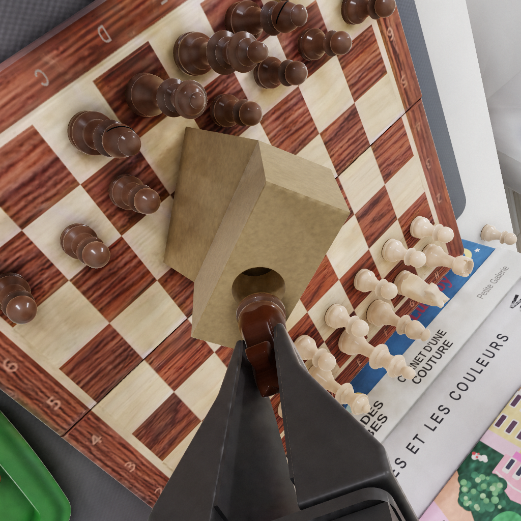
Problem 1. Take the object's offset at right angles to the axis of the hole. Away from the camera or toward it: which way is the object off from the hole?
away
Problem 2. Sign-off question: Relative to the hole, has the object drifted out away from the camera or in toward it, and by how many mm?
Out away from the camera, 9 mm
